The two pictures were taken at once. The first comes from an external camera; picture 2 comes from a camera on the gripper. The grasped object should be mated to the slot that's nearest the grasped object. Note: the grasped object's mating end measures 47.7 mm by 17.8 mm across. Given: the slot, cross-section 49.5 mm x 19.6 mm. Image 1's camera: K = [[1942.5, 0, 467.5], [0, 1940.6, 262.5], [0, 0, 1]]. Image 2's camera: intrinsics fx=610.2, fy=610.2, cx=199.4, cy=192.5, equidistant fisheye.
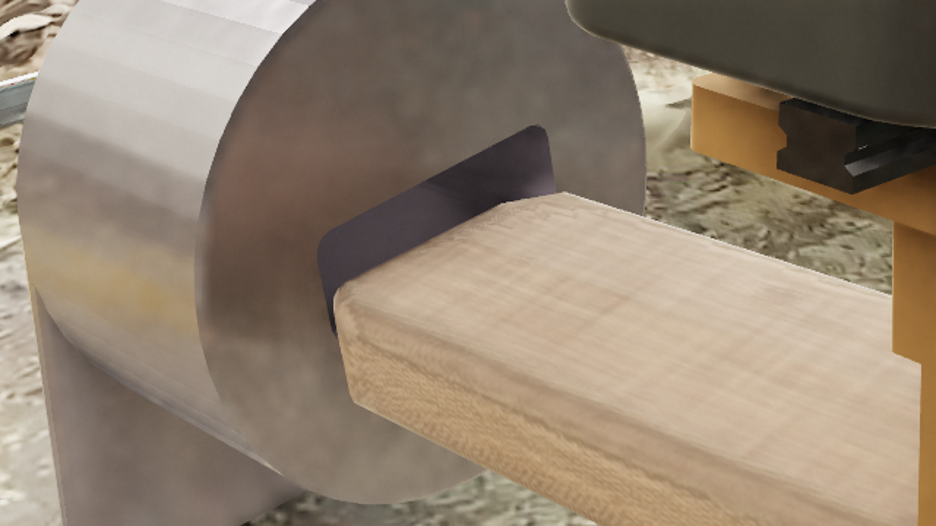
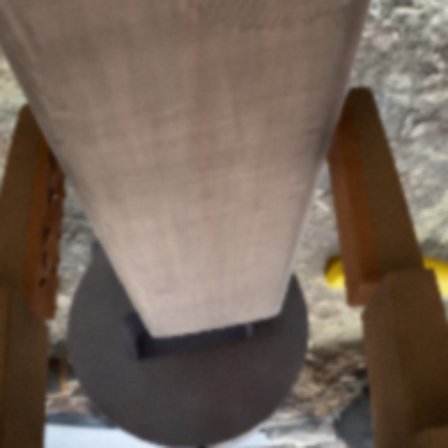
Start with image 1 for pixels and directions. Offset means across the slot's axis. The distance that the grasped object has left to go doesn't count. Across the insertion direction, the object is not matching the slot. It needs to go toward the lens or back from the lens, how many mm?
Back from the lens, 7.5 mm.

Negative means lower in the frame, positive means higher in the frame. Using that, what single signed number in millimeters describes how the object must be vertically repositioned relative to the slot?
+8.4 mm

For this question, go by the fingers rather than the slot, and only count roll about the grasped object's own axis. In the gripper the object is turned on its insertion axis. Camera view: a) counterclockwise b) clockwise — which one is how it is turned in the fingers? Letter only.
a

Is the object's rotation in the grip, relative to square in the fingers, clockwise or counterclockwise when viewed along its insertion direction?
Counterclockwise

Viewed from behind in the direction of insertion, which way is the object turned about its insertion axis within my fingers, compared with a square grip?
Anticlockwise
